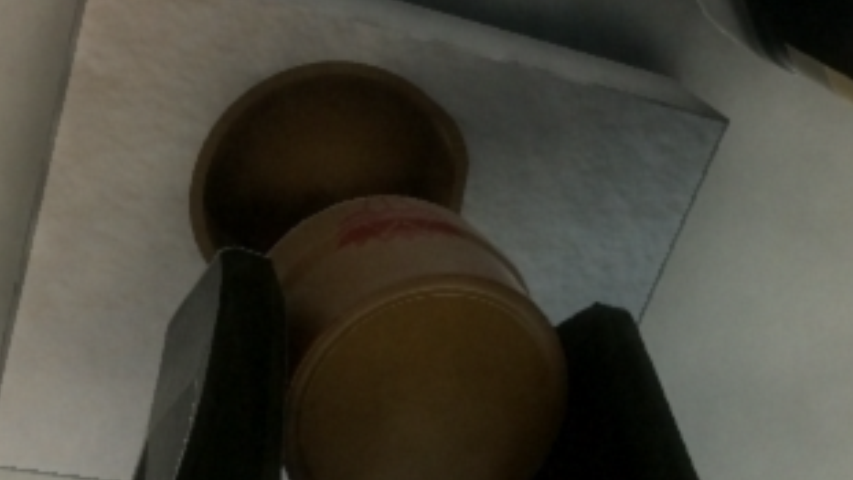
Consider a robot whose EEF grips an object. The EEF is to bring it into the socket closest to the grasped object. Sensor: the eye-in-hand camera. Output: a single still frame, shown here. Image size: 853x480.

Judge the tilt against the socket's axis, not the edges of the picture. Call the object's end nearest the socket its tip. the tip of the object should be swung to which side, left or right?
right
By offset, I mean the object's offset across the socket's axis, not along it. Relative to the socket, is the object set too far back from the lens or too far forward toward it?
Too far back from the lens, 5.3 mm.
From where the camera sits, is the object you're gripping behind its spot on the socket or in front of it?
Behind
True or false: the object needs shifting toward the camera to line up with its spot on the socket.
True
